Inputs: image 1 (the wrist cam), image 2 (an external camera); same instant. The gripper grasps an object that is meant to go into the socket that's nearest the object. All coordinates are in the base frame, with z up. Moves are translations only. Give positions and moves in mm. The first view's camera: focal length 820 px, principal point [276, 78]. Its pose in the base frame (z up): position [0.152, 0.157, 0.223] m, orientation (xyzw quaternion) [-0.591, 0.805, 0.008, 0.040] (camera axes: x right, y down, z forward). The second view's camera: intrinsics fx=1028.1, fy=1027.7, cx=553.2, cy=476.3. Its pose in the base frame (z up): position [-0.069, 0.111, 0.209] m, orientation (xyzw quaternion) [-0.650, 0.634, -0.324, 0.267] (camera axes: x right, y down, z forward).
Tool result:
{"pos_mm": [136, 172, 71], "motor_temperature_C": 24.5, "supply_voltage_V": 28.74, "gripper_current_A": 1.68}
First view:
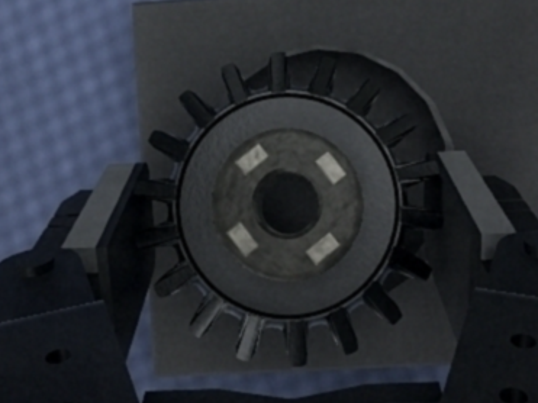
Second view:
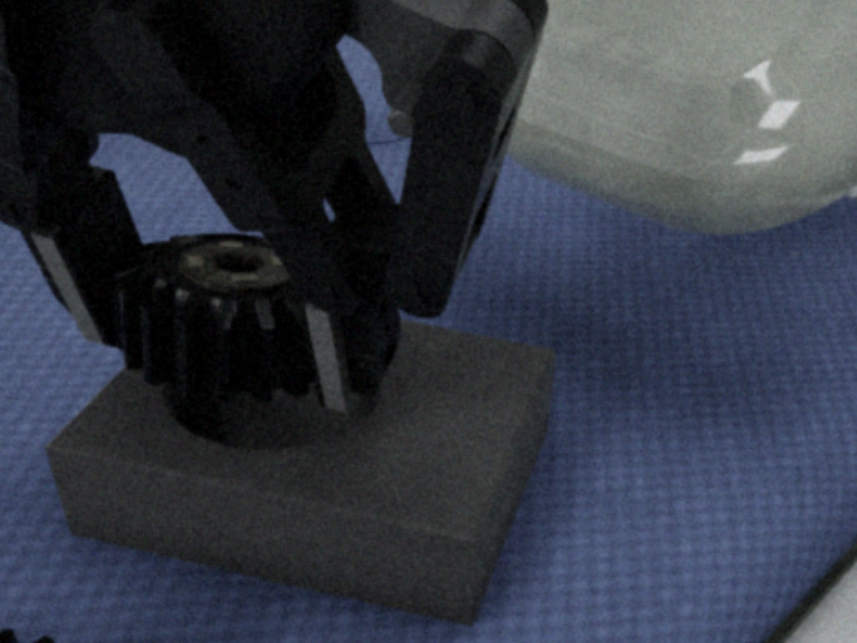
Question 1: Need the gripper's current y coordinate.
172 mm
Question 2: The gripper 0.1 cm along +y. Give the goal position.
[136, 173, 71]
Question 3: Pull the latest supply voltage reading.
28.74 V
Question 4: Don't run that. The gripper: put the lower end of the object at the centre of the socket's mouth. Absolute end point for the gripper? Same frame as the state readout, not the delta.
[139, 164, 61]
